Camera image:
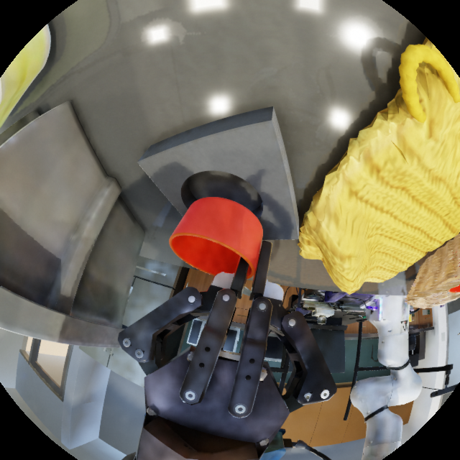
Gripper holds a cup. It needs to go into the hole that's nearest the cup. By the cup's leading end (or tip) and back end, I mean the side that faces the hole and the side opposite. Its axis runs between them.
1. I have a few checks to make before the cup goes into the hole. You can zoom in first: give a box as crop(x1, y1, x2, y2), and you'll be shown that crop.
crop(110, 130, 260, 280)
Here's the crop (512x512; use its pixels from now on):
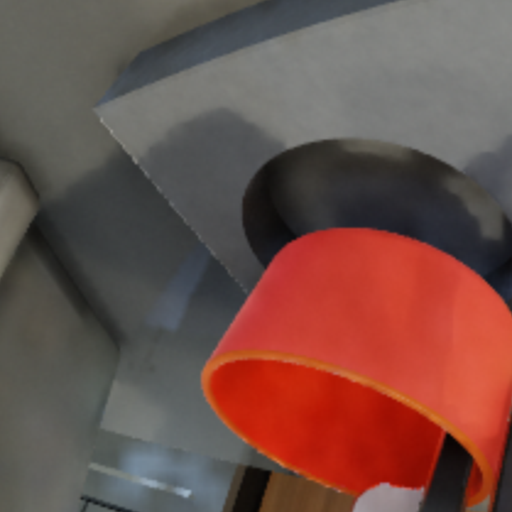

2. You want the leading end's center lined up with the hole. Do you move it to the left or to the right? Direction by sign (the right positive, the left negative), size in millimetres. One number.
-8.0

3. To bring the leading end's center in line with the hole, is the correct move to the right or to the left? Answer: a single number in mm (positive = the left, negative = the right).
8.0
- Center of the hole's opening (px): [376, 251]
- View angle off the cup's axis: 57°

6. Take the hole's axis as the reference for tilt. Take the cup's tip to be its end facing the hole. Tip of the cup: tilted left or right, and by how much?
Right by 6°

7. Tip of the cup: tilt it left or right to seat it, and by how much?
Left by 6°
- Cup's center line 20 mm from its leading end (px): [362, 392]
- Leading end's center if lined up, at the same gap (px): [364, 286]

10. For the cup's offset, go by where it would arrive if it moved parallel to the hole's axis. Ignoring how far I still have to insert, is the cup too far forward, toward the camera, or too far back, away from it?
It's too far back.

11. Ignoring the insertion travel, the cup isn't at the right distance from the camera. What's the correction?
Bring it closer to the camera.
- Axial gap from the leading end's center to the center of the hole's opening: 10.0 mm
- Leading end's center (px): [393, 317]
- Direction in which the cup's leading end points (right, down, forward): [0.31, -0.79, 0.52]
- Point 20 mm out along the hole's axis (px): [352, 325]
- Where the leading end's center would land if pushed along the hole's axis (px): [403, 282]
